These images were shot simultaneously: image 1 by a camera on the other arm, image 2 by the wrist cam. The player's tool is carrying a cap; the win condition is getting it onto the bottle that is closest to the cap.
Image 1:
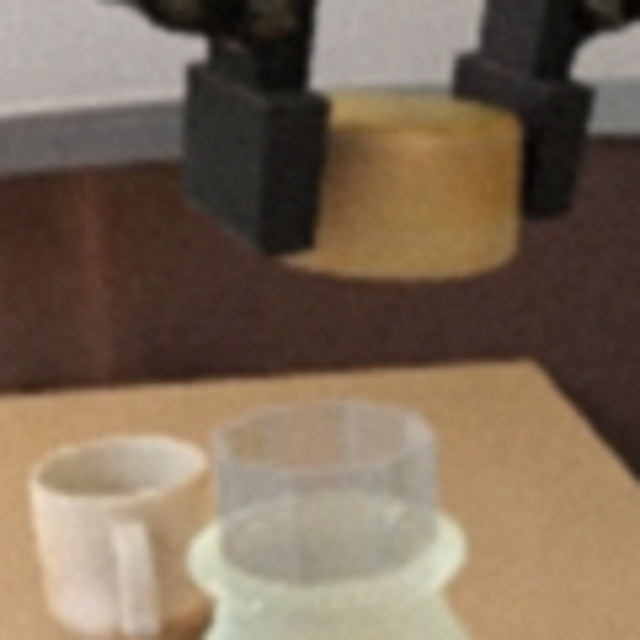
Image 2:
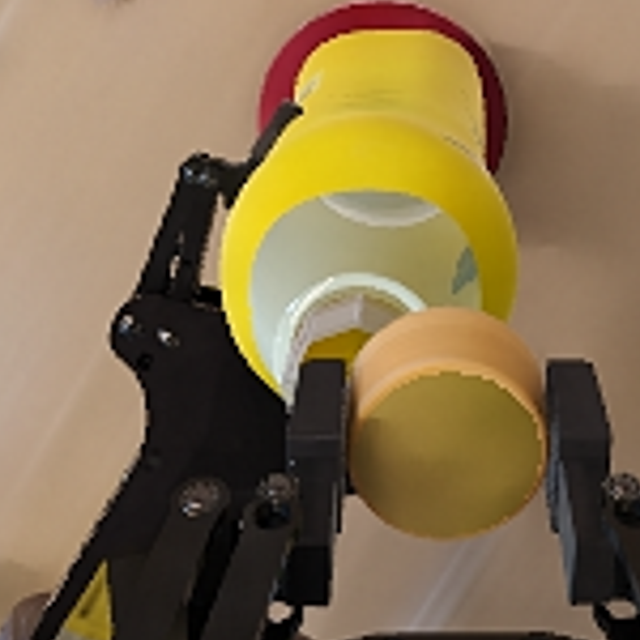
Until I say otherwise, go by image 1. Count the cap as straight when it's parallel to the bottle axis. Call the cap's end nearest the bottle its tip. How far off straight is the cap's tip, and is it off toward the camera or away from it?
5°, away from the camera
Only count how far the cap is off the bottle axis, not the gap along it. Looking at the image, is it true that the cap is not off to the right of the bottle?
No
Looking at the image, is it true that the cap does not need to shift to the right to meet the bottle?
Yes
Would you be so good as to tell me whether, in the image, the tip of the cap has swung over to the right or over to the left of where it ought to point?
It has swung 4° over to the left.
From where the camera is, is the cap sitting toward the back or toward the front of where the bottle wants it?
back
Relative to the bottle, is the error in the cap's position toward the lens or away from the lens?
Away from the lens
